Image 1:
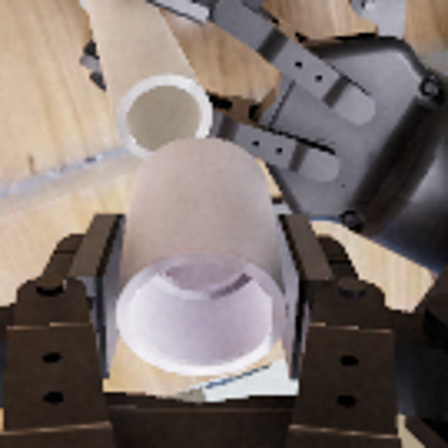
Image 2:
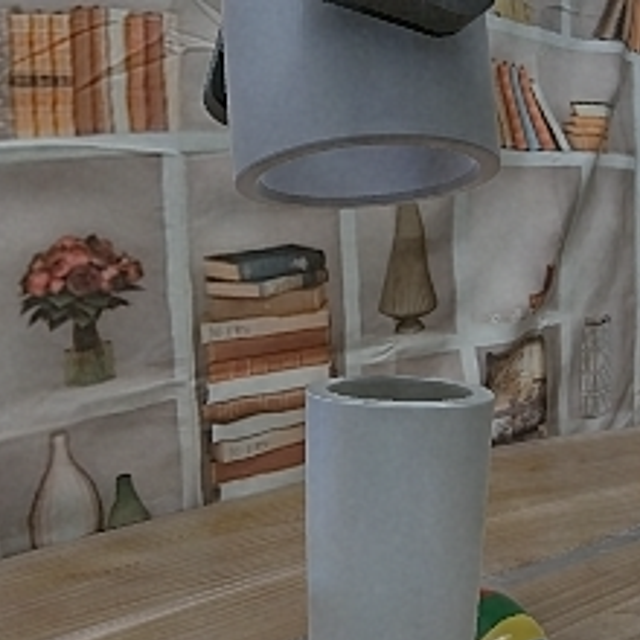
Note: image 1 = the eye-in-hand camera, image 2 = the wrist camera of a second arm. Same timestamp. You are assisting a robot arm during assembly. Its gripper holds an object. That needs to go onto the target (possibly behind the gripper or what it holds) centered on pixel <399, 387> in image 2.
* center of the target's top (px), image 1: (164, 120)
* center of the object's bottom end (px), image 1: (200, 196)
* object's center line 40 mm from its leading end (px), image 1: (201, 306)
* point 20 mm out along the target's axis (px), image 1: (177, 154)
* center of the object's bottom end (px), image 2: (368, 179)
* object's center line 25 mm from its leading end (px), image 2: (353, 15)
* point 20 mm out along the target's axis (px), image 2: (402, 249)
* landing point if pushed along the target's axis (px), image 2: (365, 394)
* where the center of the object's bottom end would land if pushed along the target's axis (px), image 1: (178, 140)

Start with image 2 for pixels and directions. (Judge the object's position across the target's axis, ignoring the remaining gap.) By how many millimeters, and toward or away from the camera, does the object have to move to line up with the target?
6.4 mm away from the camera.

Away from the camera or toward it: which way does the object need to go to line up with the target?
away

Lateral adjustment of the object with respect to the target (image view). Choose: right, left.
Right

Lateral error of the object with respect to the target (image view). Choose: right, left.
Left

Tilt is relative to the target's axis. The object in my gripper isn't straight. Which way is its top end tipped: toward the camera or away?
Away from the camera.

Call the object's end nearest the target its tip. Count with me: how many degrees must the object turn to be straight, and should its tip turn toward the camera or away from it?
10 degrees, away from the camera.

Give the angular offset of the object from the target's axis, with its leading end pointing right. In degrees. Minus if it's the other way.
5

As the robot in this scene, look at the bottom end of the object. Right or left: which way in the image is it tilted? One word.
right
